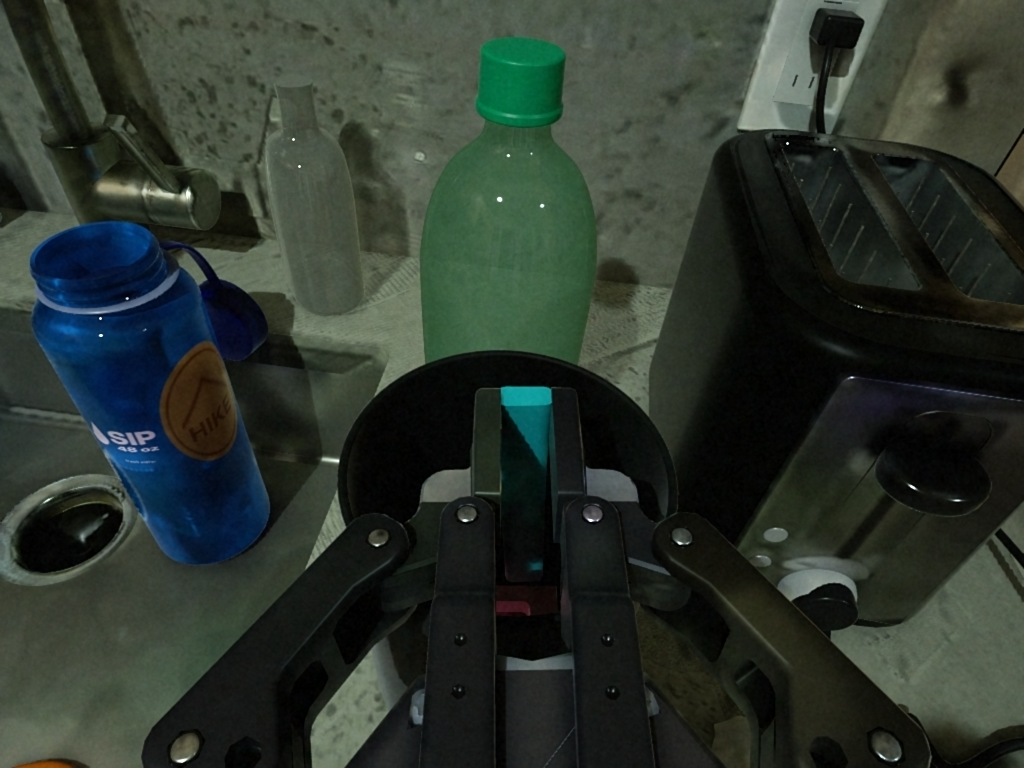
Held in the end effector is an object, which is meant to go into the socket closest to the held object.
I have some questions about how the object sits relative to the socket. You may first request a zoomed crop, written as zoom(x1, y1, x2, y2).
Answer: zoom(450, 450, 640, 640)
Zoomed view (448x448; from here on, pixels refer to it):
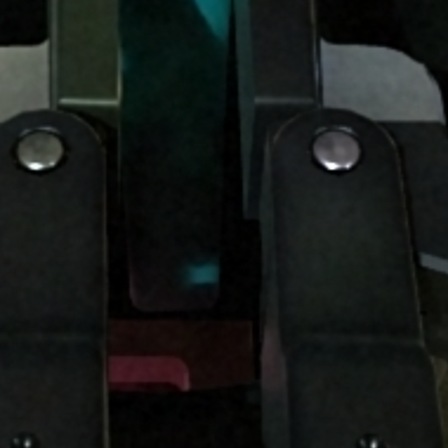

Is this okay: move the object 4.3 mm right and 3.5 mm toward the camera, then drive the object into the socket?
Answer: Not yet. That move goes the wrong way. Swing the object's upper end 2° right and 7° away from the camera, pivoting on its lower end. Move the object 4.3 mm left and 3.5 mm toward the camera. Then guide it straight in.
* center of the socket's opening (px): (141, 381)
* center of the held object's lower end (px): (174, 290)
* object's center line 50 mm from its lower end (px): (175, 161)
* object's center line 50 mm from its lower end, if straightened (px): (193, 126)
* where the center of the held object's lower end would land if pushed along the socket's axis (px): (165, 366)
